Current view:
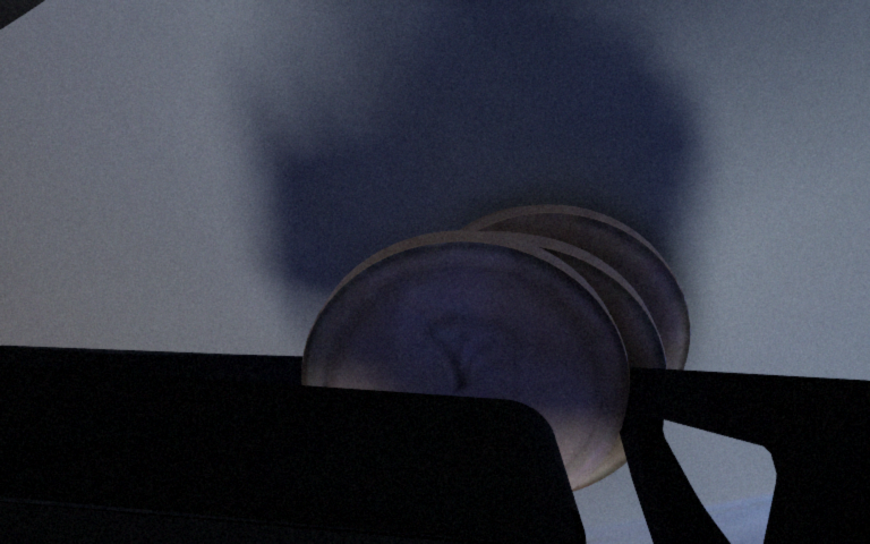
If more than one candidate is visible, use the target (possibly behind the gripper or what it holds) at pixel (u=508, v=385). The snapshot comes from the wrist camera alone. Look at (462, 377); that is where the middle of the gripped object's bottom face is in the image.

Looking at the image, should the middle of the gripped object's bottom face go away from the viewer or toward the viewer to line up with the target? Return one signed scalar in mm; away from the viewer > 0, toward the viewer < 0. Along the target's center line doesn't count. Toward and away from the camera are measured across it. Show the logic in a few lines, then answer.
Leading end at (462, 377), target at (508, 385)
Gap along the axis ≈ 4.4 mm
Pushed straight on, it lands at (464, 368)
Its miss has a component of 11.0 px toward the viewer
Scale that way ≈ 3.23 px/mm
Offset = 11.0 / 3.23 = 3.4 mm
Final answer: 3.4
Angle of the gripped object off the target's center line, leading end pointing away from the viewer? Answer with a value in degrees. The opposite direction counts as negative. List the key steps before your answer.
Leading end at (462, 377)
10 mm back along its center line: (462, 400)
If it were straight, that would be at (458, 401)
The difference has a component of 1.0 px toward the viewer
At about 3.48 px/mm, that's 1.0 / 3.48 = 0.3 mm
Its back end leans asin(0.3 / 10) = 2° that way, so its leading end points away from the viewer
Final answer: 2
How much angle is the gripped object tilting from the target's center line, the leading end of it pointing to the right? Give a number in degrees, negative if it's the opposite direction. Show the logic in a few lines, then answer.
Leading end at (462, 377)
10 mm back along its center line: (462, 400)
If it were straight, that would be at (458, 401)
The difference has a component of 3.7 px to the right
At about 4.21 px/mm, that's 3.7 / 4.21 = 0.9 mm
Its back end leans asin(0.9 / 10) = 5° that way, so its leading end points to the left
Final answer: -5
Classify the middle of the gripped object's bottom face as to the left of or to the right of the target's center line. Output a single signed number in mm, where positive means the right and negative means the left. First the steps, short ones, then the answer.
Leading end at (462, 377), target at (508, 385)
Gap along the axis ≈ 4.4 mm
Pushed straight on, it lands at (464, 368)
Its miss has a component of 46.0 px to the left
Scale that way ≈ 3.84 px/mm
Offset = 46.0 / 3.84 = 12.0 mm
Final answer: -12.0
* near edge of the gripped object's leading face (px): (477, 229)
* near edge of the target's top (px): (528, 243)
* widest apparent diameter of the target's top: 306 px
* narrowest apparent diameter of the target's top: 255 px
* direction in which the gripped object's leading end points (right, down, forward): [0.07, -0.36, 0.93]
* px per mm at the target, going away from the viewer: 3.2
